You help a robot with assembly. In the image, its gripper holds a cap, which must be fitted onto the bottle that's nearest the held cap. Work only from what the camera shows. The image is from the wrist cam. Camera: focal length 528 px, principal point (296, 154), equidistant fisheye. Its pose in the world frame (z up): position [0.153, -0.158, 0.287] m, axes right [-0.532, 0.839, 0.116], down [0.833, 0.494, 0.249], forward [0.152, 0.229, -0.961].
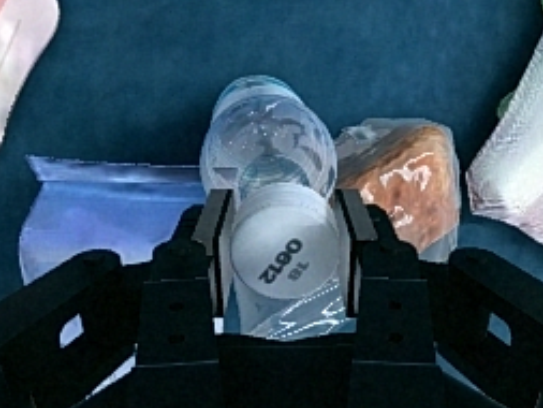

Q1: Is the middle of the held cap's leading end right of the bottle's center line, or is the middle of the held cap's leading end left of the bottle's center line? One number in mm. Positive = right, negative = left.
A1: 0.2

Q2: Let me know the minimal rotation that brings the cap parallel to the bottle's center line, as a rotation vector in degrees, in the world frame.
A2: [-2, -7, 0]

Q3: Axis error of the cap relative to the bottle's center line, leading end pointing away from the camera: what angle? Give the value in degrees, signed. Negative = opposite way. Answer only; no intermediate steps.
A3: -4

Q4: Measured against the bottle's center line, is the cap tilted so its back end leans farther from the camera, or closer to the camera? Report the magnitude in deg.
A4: 4 degrees farther

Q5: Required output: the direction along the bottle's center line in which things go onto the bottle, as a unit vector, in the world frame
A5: [0.00, 0.00, -1.00]

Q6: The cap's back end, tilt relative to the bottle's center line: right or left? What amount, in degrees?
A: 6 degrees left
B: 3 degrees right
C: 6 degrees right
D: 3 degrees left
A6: A

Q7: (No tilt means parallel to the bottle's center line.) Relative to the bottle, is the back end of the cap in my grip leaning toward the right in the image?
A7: No

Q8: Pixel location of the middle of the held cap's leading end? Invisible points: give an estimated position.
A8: (284, 228)

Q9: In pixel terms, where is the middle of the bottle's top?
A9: (277, 203)

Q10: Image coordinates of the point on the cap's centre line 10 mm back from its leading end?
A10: (284, 244)

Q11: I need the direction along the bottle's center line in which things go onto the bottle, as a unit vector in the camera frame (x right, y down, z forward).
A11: [-0.12, -0.25, 0.96]

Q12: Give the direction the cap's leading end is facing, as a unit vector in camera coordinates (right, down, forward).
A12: [-0.03, -0.33, 0.94]

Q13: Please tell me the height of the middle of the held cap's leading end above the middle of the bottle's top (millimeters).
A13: 23.1

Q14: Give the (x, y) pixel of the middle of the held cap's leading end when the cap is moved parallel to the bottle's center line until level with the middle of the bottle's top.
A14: (277, 202)

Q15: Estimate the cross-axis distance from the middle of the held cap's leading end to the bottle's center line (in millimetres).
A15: 0.3
